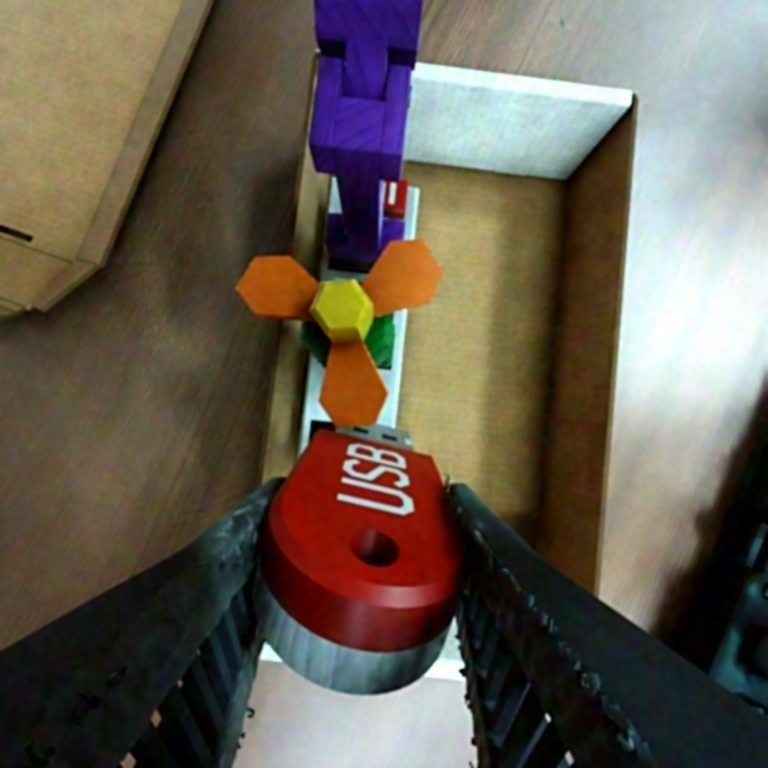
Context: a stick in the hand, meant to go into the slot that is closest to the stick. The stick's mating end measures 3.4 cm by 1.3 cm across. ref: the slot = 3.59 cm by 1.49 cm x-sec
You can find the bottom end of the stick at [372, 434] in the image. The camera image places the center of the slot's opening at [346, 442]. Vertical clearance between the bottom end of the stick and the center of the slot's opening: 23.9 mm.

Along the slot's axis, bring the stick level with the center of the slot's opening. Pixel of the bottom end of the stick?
[373, 429]

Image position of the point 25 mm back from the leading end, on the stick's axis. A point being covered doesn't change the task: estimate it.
[371, 453]

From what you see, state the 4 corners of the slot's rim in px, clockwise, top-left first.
[313, 423], [381, 430], [378, 461], [310, 454]

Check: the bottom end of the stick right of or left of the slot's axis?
Right

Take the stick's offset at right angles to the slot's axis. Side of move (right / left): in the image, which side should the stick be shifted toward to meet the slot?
Left

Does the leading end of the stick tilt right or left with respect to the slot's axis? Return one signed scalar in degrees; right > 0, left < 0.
1

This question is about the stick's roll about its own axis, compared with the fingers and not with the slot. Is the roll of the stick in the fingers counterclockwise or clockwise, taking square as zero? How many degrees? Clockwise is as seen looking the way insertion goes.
12° clockwise

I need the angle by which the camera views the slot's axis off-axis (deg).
10

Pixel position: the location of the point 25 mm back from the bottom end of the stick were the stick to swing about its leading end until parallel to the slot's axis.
[371, 440]

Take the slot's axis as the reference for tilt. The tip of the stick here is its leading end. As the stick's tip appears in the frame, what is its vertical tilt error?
Tip tilted up

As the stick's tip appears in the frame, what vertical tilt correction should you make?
Tip tilted down

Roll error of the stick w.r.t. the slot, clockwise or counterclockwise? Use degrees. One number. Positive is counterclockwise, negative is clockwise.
-9

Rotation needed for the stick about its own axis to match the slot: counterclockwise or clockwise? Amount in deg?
9° counterclockwise

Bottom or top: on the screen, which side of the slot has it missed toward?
top

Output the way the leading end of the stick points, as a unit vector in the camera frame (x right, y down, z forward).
[-0.01, -0.17, 0.98]

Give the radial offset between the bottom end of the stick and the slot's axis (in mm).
17.1
